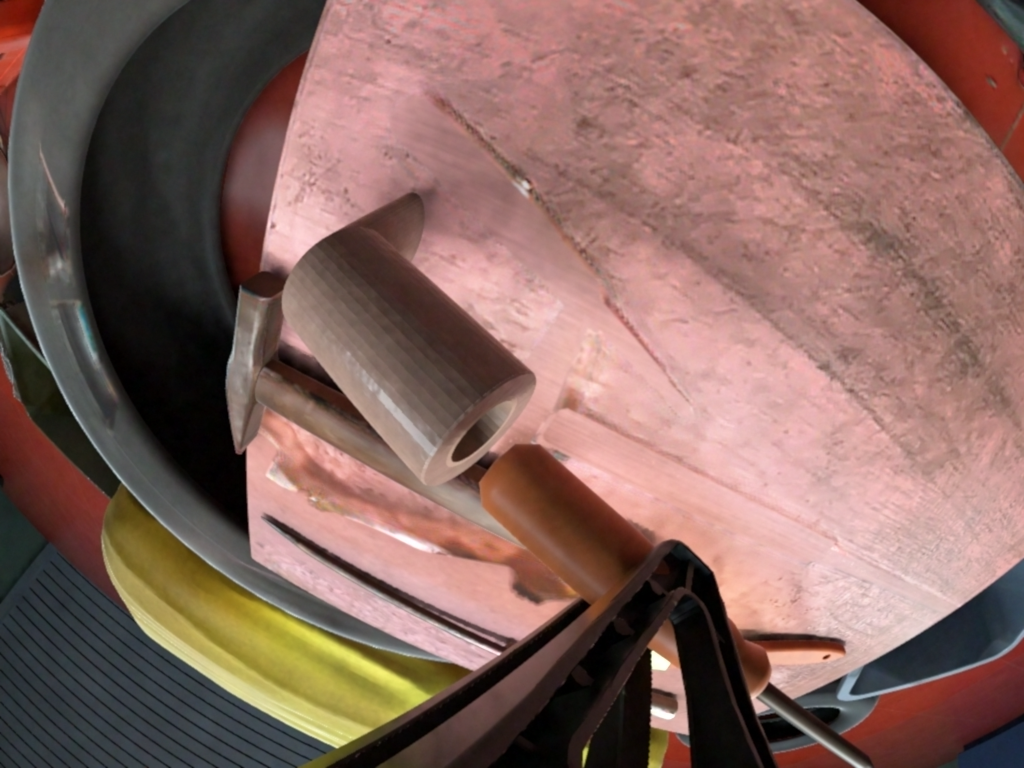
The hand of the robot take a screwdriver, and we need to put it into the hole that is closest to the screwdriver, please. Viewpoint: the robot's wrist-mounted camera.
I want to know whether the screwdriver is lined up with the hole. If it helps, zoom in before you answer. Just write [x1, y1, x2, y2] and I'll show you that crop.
[280, 230, 650, 600]
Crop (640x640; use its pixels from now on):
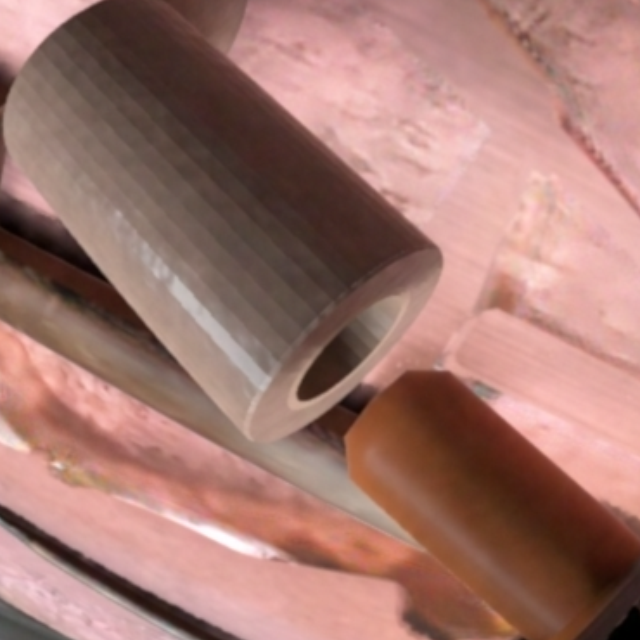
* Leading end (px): (371, 399)
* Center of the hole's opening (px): (350, 349)
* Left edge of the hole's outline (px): (298, 401)
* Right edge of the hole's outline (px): (401, 298)
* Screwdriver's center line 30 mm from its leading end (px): (571, 576)
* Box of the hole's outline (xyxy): [296, 295, 402, 401]
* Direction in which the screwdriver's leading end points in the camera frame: [-0.74, -0.67, 0.06]
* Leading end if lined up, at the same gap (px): (400, 399)
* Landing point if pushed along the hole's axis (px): (315, 343)
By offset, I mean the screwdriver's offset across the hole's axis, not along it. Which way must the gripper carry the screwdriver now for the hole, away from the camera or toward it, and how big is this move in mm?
Away from the camera, 13 mm.
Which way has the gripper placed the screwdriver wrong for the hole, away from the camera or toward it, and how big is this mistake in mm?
Toward the camera, 13 mm.
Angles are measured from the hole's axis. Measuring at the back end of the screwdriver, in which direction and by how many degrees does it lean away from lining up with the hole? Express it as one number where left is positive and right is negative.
-2°
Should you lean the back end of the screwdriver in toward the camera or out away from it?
toward
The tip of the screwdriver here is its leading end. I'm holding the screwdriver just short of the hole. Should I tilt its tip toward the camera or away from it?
Away from the camera.
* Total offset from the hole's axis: 13 mm
